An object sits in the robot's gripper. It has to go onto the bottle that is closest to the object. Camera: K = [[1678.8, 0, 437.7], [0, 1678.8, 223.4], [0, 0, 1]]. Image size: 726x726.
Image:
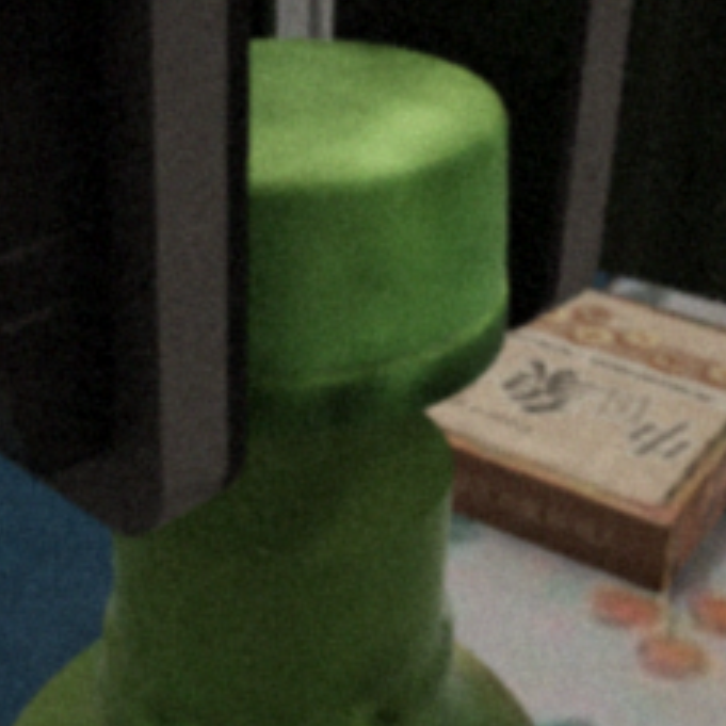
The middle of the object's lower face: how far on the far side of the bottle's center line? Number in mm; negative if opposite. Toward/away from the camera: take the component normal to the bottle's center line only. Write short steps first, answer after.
Leading end at (289, 327), bottle at (284, 454)
Gap along the axis ≈ 11.8 mm
Pushed straight on, it lands at (286, 469)
Its miss has a component of 15.3 px nearer to the camera
Scale that way ≈ 7.63 px/mm
Offset = 15.3 / 7.63 = 2.0 mm
=> -2.0
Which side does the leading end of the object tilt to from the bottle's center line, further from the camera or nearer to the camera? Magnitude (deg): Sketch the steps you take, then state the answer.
Leading end at (289, 327)
10 mm back along its center line: (285, 195)
If it were straight, that would be at (291, 197)
The difference has a component of 2.8 px further from the camera
At about 6.2 px/mm, that's 2.8 / 6.2 = 0.5 mm
Its back end leans asin(0.5 / 10) = 3° that way, so its leading end points nearer to the camera
=> 3° nearer
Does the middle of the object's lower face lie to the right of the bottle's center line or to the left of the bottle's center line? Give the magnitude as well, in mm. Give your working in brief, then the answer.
Leading end at (289, 327), bottle at (284, 454)
Gap along the axis ≈ 11.8 mm
Pushed straight on, it lands at (286, 469)
Its miss has a component of 2.8 px to the right
Scale that way ≈ 13.69 px/mm
Offset = 2.8 / 13.69 = 0.2 mm
=> 0.2 mm right
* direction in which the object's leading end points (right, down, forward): [-0.01, 0.92, 0.39]
